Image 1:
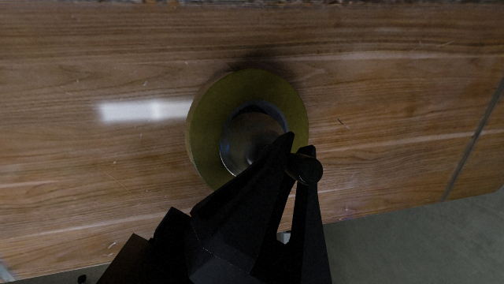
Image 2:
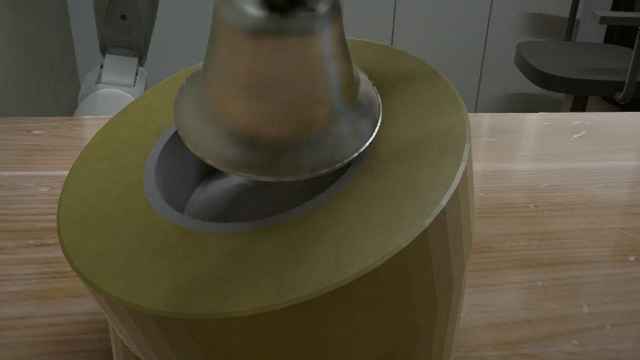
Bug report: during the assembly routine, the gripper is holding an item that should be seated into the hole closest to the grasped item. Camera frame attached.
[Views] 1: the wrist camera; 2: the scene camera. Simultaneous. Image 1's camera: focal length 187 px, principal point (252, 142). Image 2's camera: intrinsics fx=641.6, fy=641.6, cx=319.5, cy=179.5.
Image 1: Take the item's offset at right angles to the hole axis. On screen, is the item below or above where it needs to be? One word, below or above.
below
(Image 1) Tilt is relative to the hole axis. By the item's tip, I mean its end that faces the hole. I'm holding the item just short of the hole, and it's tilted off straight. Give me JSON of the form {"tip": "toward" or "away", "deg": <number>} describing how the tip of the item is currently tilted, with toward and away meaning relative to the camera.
{"tip": "away", "deg": 15}
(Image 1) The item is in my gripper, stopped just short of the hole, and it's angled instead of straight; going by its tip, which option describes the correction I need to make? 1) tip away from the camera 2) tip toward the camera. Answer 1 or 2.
2
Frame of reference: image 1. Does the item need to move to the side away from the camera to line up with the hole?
Yes
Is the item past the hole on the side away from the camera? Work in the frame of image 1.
No
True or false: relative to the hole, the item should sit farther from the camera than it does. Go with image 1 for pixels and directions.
True
